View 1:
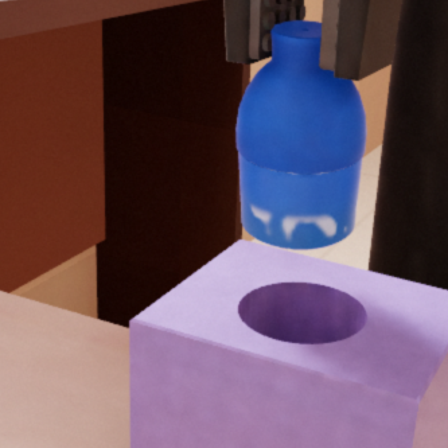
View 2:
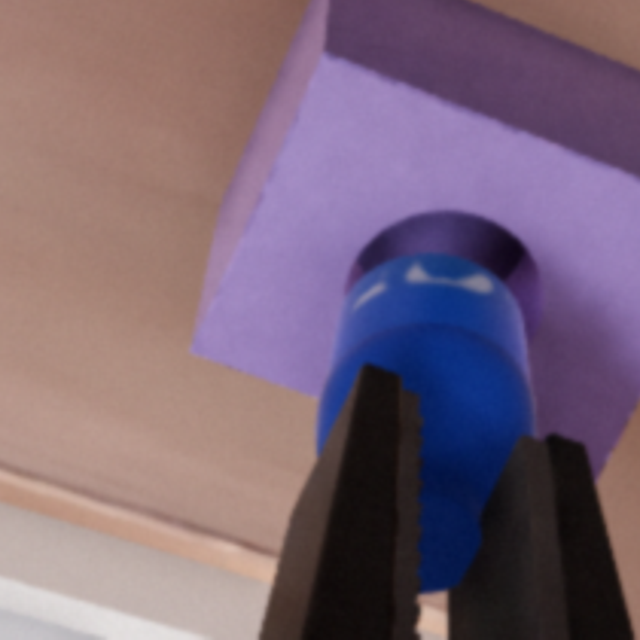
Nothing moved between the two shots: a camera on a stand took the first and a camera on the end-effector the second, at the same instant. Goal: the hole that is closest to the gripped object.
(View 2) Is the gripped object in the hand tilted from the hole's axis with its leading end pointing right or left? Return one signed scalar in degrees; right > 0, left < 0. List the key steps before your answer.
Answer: Leading end at [430, 330]
30 mm back along its center line: [424, 482]
If it were straight, that would be at [435, 461]
The difference has a component of 12.0 px left
At about 9.04 px/mm, that's 12.0 / 9.04 = 1.3 mm
Its back end leans asin(1.3 / 30) = 2° that way, so its leading end points right
Final answer: +2

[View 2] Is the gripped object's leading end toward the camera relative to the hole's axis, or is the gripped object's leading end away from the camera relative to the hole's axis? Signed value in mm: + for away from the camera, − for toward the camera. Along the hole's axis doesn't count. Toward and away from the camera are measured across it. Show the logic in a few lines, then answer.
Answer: View 2: leading end at [430, 330], hole at [444, 302]
View 1: leading end at [298, 223], hole at [302, 311]
Let g be the gap along the axis, d the offset away from view 2's camera, and s the offset to the right in view 2
s ≈ -2.0 mm
In view 2 it looks 3.4 mm out along the axis: 0.47 g + 0.89 d + 0.01 s = 3.4
In view 1 it looks 17.9 mm out along the axis: 0.88 g - 0.47 d + 0.04 s = 17.9
Solving: g = 17.5 mm, d = -5.4 mm
Final answer: -5.4

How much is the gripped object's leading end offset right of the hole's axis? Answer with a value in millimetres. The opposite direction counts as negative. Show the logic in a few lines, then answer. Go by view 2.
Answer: Leading end at [430, 330], hole at [444, 302]
Gap along the axis ≈ 17.6 mm
Pushed straight in, it lands at [427, 267]
Its miss has a component of 14.6 px left
Scale that way ≈ 7.4 px/mm
Offset = 14.6 / 7.4 = 2.0 mm
Final answer: -2.0

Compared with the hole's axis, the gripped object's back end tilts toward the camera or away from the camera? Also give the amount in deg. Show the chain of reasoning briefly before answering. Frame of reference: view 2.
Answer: Leading end at [430, 330]
30 mm back along its center line: [424, 482]
If it were straight, that would be at [435, 461]
The difference has a component of 21.2 px away from the camera
At about 7.8 px/mm, that's 21.2 / 7.8 = 2.7 mm
Its back end leans asin(2.7 / 30) = 5° that way, so its leading end points toward the camera
Final answer: Away, 5 deg

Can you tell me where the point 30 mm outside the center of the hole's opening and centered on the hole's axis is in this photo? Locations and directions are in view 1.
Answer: [314, 176]

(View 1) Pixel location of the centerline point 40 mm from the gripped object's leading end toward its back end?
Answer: [305, 34]

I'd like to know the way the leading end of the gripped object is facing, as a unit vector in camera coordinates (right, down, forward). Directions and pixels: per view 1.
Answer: [-0.06, 0.88, 0.48]

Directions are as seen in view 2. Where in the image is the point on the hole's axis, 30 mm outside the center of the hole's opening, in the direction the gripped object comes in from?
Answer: [450, 418]

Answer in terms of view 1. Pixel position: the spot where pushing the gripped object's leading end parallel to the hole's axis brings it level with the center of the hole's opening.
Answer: [292, 298]

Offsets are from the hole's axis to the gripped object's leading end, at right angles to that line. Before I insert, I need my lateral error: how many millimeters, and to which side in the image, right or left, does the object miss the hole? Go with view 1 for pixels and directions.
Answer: 2.4 mm, left

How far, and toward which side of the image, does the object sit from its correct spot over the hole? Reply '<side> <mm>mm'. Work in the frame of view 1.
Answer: left 2.4mm
